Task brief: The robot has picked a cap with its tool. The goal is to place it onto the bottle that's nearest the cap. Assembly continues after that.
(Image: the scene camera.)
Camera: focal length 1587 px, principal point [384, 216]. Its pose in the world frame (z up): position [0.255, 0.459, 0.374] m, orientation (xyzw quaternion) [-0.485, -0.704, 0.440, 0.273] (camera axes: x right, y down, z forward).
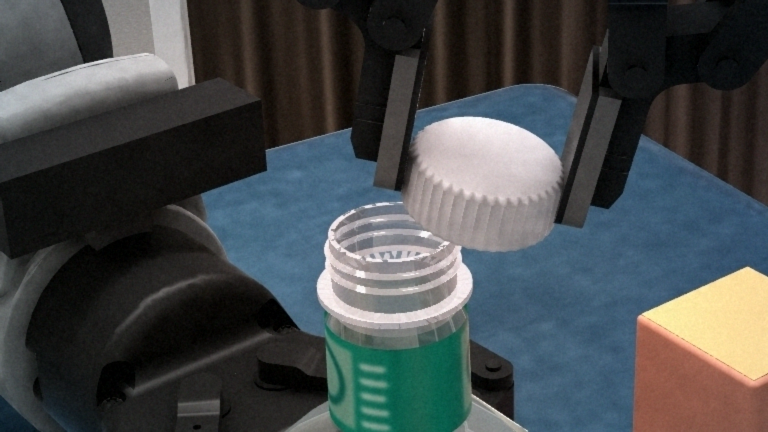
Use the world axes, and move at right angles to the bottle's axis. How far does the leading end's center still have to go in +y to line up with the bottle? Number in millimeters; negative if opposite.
-18.8
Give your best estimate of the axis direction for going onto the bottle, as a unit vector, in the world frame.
[0.00, 0.00, -1.00]
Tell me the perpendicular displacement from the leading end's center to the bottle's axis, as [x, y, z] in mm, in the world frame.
[7.5, -18.8, 0.0]
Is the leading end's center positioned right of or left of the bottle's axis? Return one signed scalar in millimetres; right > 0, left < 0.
20.2
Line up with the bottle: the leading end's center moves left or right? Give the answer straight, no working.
Left
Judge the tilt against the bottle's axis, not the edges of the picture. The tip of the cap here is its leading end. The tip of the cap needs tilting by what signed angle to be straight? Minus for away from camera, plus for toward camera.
+7.1°
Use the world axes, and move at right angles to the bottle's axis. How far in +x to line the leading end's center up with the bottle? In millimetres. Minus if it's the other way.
7.5
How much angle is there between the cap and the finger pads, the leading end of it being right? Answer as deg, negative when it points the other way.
0.2
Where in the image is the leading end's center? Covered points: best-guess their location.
[477, 205]
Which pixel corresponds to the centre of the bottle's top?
[392, 230]
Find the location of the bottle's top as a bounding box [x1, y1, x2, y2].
[327, 201, 456, 261]
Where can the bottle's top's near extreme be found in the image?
[391, 262]
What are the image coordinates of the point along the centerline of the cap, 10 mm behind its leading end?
[486, 170]
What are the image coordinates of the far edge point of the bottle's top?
[392, 201]
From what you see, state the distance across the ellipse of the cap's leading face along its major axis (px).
158
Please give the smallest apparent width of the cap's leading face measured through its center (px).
86
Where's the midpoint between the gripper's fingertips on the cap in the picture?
[484, 166]
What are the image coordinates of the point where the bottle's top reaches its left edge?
[327, 232]
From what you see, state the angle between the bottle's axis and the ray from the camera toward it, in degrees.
61.8
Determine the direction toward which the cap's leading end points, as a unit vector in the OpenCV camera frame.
[-0.16, 0.81, 0.56]
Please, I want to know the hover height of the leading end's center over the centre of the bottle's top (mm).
6.0
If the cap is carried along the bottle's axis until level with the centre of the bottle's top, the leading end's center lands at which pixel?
[478, 228]
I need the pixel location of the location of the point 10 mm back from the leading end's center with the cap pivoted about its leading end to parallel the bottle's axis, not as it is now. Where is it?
[477, 167]
